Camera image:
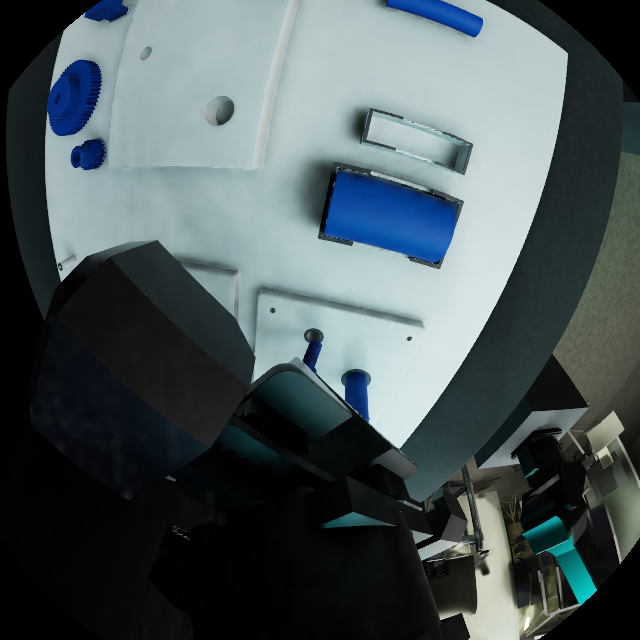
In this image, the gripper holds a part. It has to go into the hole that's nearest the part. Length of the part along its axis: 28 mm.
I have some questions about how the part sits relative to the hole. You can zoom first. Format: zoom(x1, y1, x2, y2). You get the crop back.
zoom(270, 280, 370, 380)
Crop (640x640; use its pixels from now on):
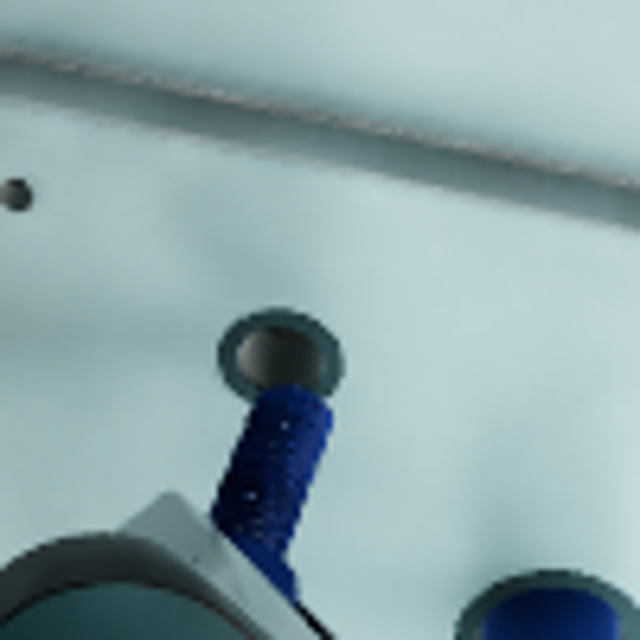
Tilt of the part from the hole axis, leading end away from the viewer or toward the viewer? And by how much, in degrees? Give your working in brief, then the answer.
Leading end at x=293, y=412
10 mm back along its center line: x=264, y=488
If it were straight, that would be at x=282, y=479
The difference has a component of 13.9 px away from the viewer
At about 8.06 px/mm, that's 13.9 / 8.06 = 1.7 mm
Its tail end leans asin(1.7 / 10) = 10° that way, so its leading end points toward the viewer
Answer: Toward, 10°
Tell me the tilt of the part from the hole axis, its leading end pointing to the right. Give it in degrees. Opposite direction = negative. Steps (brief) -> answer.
Leading end at x=293, y=412
10 mm back along its center line: x=264, y=488
If it were straight, that would be at x=282, y=479
The difference has a component of 16.5 px to the left
At about 10.74 px/mm, that's 16.5 / 10.74 = 1.5 mm
Its tail end leans asin(1.5 / 10) = 9° that way, so its leading end points to the right
Answer: 9
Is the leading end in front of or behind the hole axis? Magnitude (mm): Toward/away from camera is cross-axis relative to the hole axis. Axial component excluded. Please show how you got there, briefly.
Leading end at x=293, y=412, hole at x=280, y=362
Gap along the axis ≈ 9.2 mm
Pushed straight in, it lands at x=302, y=357
Its miss has a component of 8.4 px toward the viewer
Scale that way ≈ 7.84 px/mm
Offset = 8.4 / 7.84 = 1.1 mm
Answer: In front, 1.1 mm
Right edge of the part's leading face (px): x=333, y=424
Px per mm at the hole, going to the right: 9.8
